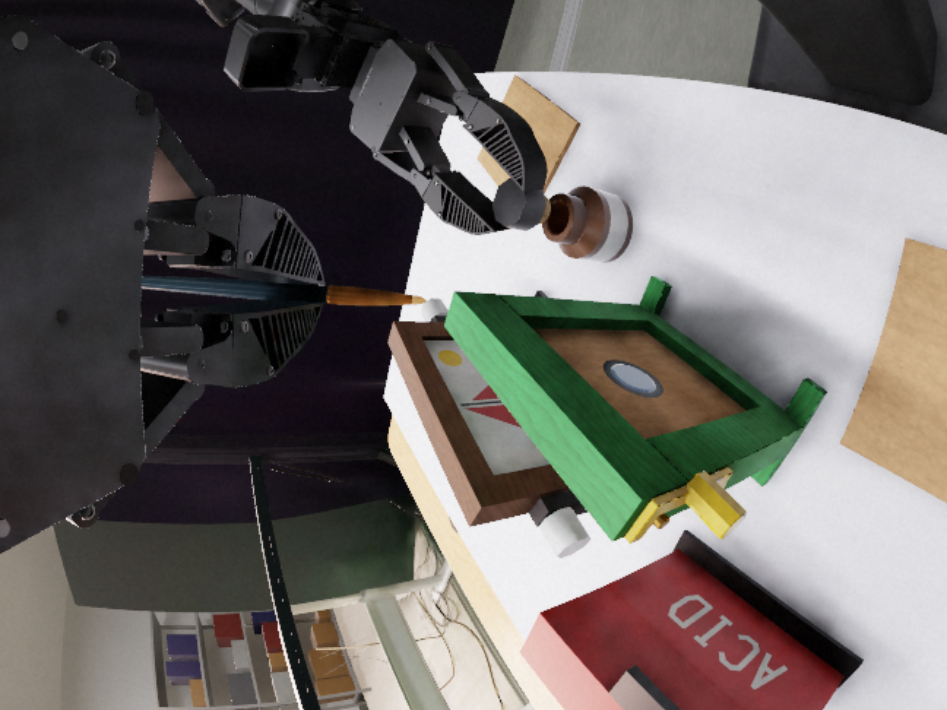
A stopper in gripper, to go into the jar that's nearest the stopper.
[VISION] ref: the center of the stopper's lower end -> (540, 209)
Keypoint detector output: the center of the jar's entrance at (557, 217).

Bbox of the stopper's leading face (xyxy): [530, 195, 551, 224]
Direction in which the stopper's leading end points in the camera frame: [0.81, 0.05, 0.58]
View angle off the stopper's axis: 46 deg
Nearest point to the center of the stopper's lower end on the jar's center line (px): (541, 214)
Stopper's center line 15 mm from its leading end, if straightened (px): (522, 206)
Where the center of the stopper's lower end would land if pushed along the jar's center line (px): (556, 213)
